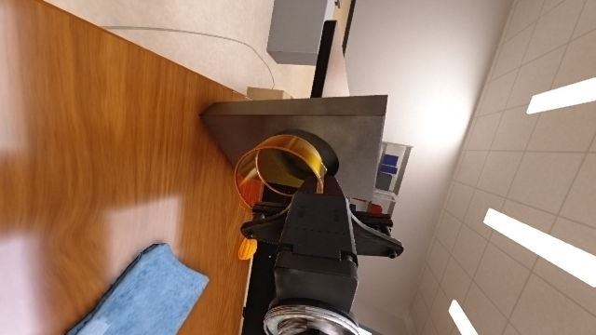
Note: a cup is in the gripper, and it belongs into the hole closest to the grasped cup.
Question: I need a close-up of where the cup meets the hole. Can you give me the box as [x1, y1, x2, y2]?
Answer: [220, 80, 360, 220]
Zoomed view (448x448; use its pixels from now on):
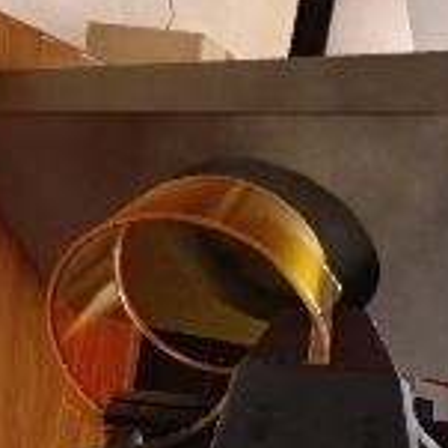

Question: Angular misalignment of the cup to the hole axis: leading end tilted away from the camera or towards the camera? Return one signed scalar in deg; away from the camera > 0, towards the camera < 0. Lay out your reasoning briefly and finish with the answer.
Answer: If it were straight, the cup would be seen about 56° from end-on
It's seen about 34° from end-on
Its rear end leans 56 - 34 = 22° towards the camera, so its leading end points away from the camera
Answer: 22
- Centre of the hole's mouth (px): (263, 253)
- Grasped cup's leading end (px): (219, 282)
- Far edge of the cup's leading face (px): (182, 358)
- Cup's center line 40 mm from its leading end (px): (182, 350)
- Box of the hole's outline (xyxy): [159, 157, 379, 327]
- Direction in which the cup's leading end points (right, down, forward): [0.22, -0.49, 0.85]
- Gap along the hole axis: 21.2 mm
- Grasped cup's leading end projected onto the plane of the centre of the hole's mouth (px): (241, 240)
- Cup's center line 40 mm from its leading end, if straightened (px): (168, 378)
